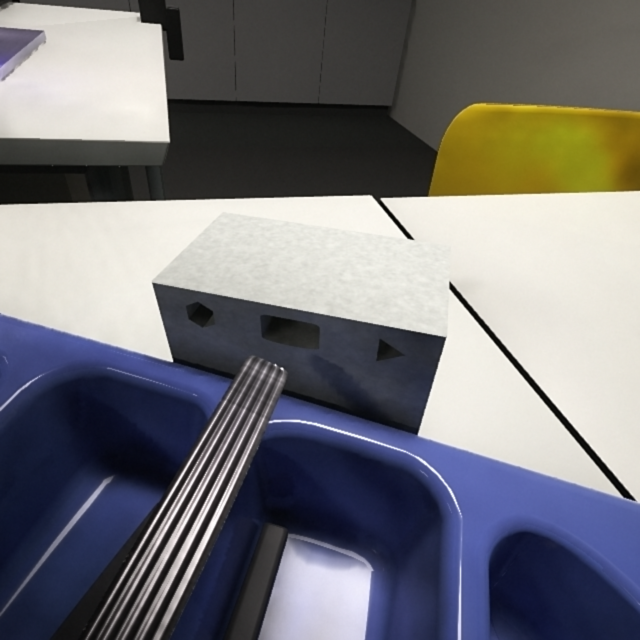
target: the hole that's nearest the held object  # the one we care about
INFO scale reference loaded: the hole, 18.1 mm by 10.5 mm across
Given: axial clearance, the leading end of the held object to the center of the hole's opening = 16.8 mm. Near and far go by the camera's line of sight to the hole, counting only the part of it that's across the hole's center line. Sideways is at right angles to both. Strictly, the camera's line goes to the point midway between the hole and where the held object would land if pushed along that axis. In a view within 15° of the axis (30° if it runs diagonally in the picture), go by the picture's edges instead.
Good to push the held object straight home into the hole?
Not yet. Roll the held object 19° counterclockwise, as seen from its rear end. Then slide it straight in.

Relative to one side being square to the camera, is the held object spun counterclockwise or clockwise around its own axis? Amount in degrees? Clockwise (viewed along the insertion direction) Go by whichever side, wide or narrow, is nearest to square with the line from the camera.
counterclockwise, 3°

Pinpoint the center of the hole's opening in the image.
[289, 332]

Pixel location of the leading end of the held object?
[267, 367]

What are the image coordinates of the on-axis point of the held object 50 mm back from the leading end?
[162, 567]

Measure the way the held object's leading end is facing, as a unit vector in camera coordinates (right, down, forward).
[0.28, -0.61, 0.74]

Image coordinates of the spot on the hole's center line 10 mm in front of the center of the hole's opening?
[278, 355]

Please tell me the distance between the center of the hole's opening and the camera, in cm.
12.4 cm

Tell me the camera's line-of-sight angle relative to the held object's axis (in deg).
51°

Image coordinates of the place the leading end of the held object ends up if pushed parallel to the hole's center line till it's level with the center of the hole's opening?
[287, 327]
